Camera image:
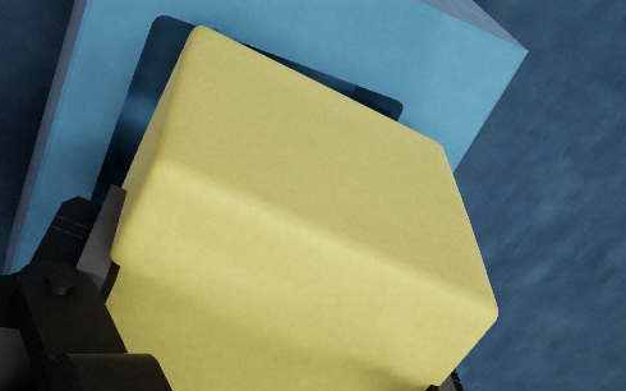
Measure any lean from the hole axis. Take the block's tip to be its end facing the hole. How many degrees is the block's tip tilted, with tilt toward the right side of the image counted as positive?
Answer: 11°
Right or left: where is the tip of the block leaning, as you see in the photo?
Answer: right
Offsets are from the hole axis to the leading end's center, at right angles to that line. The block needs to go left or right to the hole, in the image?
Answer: Left
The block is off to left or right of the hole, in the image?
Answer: Right
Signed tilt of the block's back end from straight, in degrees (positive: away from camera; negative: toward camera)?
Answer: -5°
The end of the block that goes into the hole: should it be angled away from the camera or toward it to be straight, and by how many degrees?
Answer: Toward the camera, 5°
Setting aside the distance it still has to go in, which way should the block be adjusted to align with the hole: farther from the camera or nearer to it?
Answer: Nearer
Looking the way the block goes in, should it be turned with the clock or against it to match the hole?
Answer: Against it
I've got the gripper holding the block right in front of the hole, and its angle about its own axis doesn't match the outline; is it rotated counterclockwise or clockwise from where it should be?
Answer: It's rotated 3° clockwise from where it should be.
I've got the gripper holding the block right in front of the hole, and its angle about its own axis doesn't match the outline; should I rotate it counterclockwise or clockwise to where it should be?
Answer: Rotate it 3° counterclockwise.
